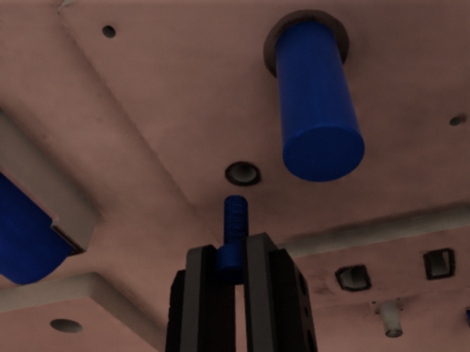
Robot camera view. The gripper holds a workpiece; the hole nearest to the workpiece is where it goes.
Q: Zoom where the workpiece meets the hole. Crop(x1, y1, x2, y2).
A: crop(150, 130, 320, 300)
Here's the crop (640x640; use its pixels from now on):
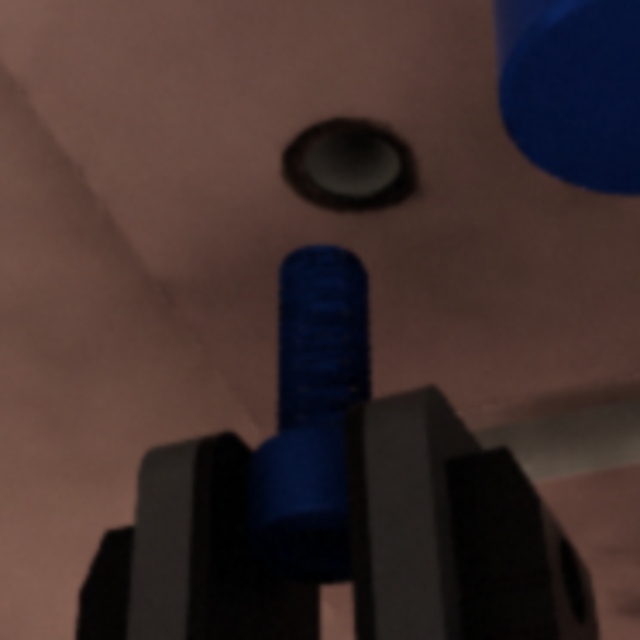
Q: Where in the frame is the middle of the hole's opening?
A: (352, 167)
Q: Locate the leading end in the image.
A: (323, 271)
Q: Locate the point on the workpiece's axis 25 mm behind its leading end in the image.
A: (325, 516)
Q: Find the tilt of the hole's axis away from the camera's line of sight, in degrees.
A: 45 degrees
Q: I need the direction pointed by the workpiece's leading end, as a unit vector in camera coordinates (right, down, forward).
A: [0.00, -0.75, 0.66]
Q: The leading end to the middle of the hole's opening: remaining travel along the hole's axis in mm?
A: 6.8 mm
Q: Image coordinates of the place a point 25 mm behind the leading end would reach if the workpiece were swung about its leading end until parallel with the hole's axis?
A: (314, 507)
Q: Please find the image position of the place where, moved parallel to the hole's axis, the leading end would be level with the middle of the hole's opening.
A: (325, 217)
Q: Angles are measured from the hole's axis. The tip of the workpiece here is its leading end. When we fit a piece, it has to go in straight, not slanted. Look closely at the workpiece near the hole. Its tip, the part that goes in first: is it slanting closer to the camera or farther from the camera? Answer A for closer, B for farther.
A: A
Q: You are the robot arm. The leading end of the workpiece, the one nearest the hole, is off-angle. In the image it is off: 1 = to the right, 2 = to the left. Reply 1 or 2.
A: 2
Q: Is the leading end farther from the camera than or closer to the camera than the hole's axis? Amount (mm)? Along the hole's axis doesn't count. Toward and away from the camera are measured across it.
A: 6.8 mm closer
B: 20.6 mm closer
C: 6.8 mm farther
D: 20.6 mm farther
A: C
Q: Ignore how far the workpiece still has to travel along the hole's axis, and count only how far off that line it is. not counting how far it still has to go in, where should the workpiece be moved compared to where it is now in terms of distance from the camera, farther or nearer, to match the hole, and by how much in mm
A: nearer, 6.8 mm
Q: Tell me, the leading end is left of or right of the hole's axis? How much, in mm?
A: Left, 2.3 mm
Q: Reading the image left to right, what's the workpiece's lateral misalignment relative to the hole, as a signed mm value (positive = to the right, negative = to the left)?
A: -2.3 mm
